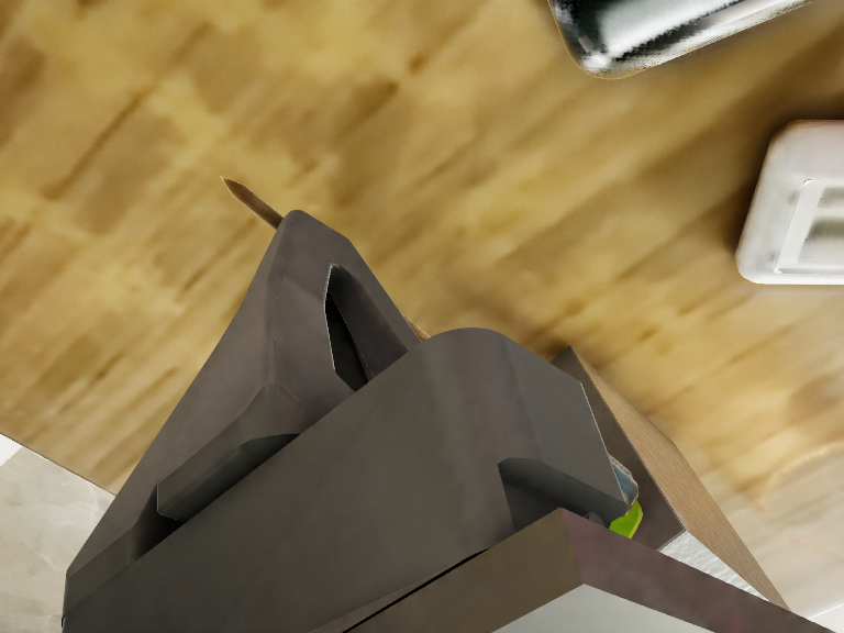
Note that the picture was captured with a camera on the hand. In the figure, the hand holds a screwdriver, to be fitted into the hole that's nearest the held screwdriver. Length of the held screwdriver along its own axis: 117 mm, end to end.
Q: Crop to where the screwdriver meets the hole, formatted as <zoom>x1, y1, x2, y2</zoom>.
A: <zoom>530, 410, 720, 600</zoom>
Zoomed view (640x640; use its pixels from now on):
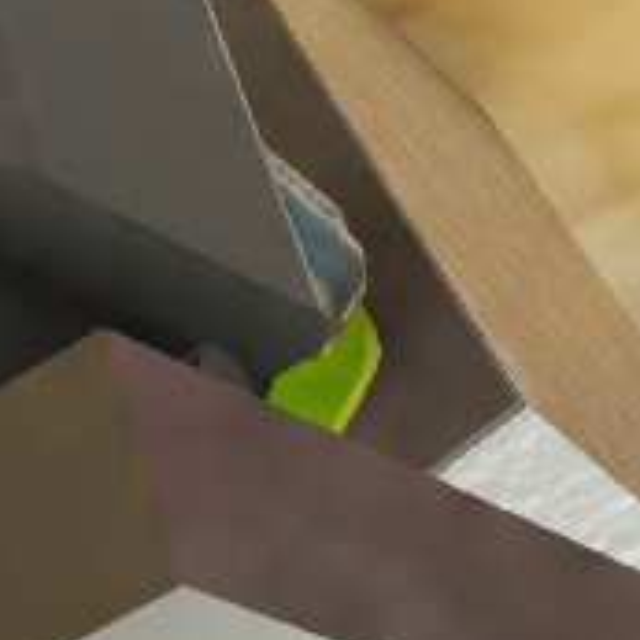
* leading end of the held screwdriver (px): (309, 308)
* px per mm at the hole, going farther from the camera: 10.8
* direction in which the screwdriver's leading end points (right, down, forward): [0.71, 0.58, 0.41]
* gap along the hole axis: 1 mm
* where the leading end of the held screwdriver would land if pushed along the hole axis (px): (314, 312)
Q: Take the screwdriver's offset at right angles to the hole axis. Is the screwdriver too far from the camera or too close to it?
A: Too close to the camera, by 1 mm.
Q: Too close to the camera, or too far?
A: Too close.
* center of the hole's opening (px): (246, 381)
